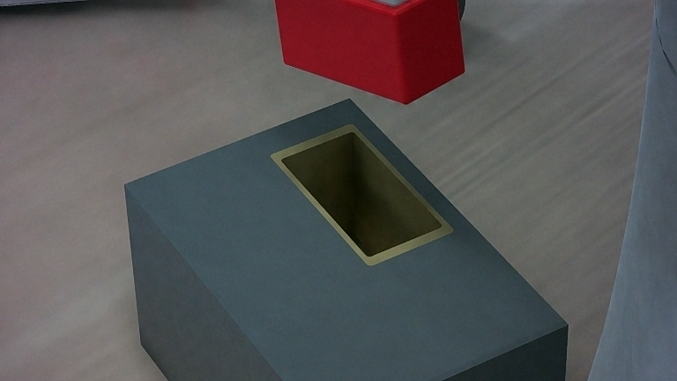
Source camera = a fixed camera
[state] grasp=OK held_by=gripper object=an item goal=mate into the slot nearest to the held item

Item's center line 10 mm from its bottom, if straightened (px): (372, 31)
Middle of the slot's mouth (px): (360, 192)
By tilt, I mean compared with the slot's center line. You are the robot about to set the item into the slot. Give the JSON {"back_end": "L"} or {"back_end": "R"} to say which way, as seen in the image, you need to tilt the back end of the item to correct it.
{"back_end": "R"}
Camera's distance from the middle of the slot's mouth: 52.4 cm
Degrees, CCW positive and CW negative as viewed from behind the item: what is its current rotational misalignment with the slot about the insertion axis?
14°
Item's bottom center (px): (373, 69)
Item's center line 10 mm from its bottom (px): (367, 26)
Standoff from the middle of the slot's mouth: 35.5 mm
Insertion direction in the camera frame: [0.02, 0.76, 0.65]
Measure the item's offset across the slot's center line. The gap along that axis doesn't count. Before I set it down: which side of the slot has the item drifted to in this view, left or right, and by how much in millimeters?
Right, 3.3 millimeters
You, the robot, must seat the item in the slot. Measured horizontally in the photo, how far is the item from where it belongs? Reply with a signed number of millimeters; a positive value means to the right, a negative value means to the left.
+3.3 mm
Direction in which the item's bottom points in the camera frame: [0.12, 0.88, 0.47]
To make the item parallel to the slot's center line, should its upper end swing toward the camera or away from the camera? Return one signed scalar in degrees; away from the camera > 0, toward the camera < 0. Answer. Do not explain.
-13
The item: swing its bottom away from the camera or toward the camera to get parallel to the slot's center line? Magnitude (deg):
Away, 13°
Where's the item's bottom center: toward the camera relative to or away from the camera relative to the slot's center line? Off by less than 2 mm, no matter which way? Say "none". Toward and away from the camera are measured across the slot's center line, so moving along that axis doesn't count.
none
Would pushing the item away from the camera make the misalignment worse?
No
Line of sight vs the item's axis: 65°
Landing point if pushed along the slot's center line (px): (375, 195)
